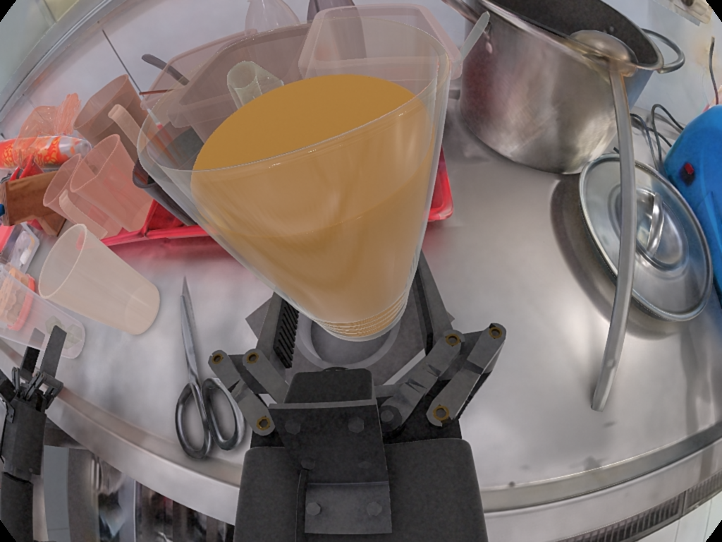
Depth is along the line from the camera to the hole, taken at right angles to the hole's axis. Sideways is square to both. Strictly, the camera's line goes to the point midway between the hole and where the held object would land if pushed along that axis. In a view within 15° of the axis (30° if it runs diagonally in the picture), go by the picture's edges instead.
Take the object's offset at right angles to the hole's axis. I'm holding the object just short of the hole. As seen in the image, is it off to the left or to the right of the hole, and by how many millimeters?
To the right, 15.7 mm
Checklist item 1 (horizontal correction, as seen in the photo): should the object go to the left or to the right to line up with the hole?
Left
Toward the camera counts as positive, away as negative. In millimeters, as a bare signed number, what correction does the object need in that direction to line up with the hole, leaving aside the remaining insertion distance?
2.1
